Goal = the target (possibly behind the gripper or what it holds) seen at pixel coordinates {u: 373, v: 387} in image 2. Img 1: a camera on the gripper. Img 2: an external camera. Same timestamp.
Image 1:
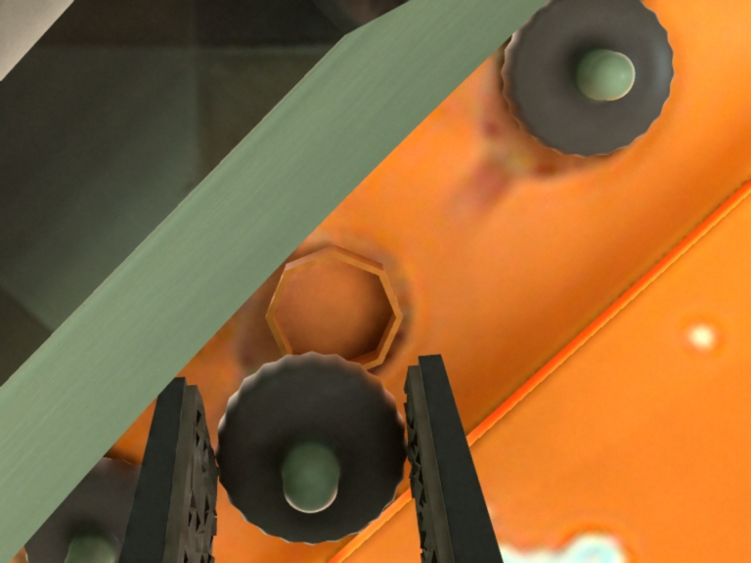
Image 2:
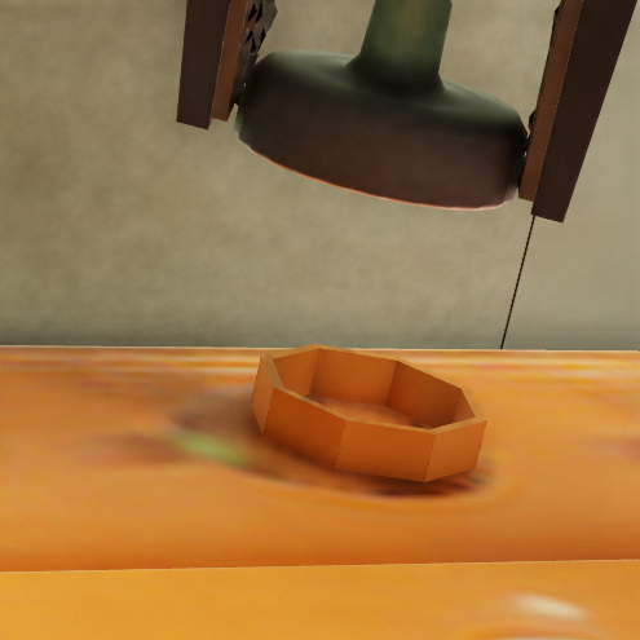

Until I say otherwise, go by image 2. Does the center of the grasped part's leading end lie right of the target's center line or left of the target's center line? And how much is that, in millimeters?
Left, 6.5 mm
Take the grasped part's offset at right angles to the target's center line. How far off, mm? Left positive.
6.5 mm
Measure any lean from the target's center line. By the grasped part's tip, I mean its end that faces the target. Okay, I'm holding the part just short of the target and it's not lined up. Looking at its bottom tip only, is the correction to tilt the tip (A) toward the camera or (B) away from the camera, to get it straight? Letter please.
B
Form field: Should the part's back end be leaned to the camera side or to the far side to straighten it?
The back end should be leaned 3.7° to the camera side.
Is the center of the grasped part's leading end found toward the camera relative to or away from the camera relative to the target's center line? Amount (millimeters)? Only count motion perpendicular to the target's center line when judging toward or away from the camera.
Toward, 13.6 mm
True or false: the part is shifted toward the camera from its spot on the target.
True
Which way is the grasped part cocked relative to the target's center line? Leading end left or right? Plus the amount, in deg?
Left, 1.0 degrees
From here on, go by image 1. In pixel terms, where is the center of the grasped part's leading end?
(312, 439)
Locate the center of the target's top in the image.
(334, 318)
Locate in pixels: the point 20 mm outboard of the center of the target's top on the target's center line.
(334, 347)
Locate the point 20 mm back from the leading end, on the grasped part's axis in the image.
(310, 482)
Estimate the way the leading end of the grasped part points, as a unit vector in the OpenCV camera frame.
[-0.05, -0.19, 0.98]
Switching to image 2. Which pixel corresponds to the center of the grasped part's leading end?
(372, 167)
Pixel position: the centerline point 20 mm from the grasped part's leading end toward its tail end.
(411, 11)
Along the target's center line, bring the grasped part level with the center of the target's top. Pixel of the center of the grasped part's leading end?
(316, 409)
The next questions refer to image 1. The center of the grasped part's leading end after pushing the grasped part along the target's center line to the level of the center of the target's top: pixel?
(315, 379)
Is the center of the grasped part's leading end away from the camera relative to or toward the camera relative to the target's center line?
Away
